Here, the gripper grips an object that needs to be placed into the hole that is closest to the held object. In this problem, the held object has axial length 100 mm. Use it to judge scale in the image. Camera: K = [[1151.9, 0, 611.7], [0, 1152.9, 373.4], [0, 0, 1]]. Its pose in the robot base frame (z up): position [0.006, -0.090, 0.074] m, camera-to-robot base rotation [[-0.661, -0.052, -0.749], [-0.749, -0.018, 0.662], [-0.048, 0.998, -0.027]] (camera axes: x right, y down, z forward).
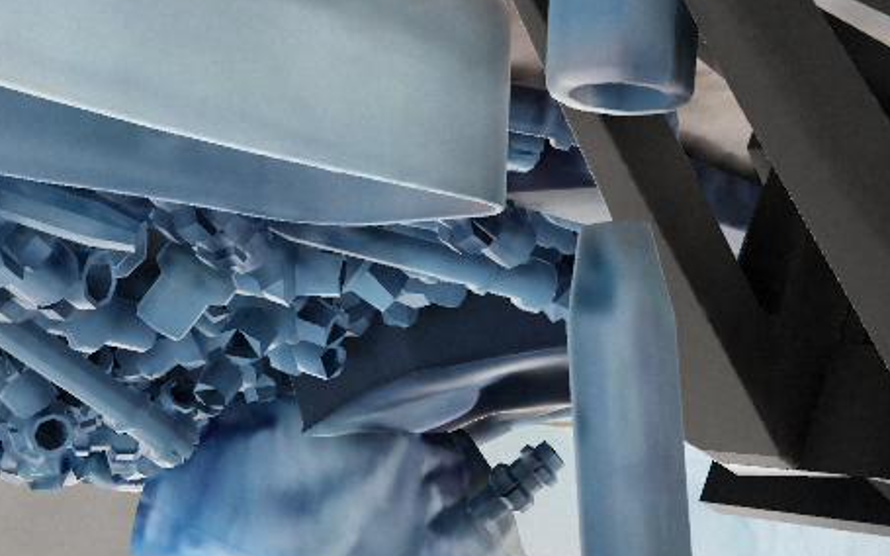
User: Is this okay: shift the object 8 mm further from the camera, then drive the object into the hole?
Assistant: No. Tilt the object's back end 7 deg to the left, pivoting on its leading end. Then make that move, and slide it straight in.
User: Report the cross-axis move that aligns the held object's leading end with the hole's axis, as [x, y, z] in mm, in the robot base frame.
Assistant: [-5.8, 5.2, 0.0]
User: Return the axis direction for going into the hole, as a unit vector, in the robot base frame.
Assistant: [0.00, 0.00, -1.00]
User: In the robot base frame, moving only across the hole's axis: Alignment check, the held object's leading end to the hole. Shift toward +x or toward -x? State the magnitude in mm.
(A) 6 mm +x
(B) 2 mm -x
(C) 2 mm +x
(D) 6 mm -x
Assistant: D
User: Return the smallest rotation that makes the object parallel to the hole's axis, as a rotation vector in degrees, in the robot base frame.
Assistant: [-5, 5, 0]
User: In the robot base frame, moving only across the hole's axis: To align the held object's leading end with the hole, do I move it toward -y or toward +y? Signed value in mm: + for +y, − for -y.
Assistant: 5
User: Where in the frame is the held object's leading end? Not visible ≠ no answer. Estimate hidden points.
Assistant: (614, 226)
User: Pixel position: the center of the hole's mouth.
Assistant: (619, 96)
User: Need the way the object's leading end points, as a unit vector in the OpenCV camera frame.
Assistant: [-0.07, -1.00, 0.02]
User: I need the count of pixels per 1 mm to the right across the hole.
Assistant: 9.8
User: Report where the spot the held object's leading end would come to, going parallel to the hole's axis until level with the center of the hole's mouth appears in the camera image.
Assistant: (621, 75)
